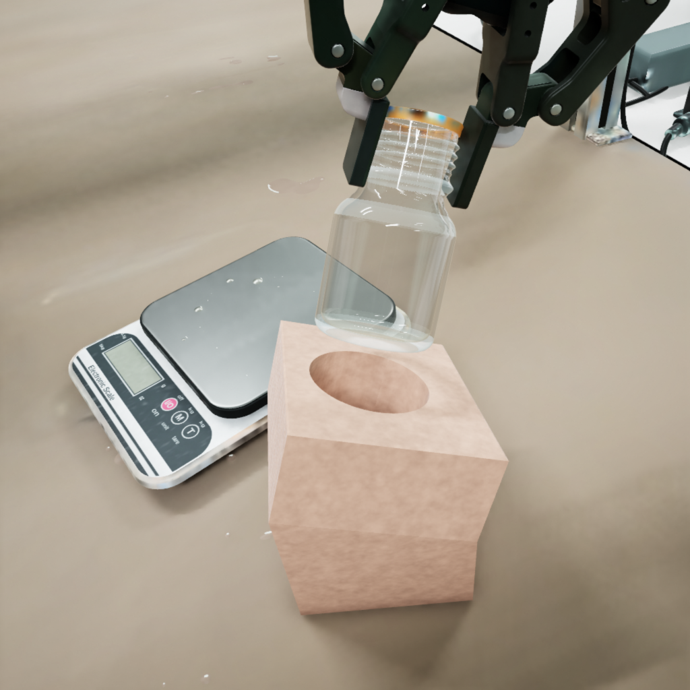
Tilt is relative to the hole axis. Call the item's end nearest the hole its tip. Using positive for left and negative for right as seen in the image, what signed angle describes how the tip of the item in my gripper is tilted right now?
-3.1°
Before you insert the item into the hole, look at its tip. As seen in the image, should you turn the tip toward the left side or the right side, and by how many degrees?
The left side, 3.1 degrees
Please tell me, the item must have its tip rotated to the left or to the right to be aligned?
To the left.
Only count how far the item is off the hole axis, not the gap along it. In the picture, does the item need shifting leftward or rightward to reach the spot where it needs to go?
It needs shifting rightward.
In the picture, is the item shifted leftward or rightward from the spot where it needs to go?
It's shifted leftward.
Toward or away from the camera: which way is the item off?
Away from the camera
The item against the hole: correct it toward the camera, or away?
toward the camera
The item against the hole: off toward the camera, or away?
away
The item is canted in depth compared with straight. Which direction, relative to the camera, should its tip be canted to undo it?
Away from the camera
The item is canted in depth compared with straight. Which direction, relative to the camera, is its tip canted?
Toward the camera
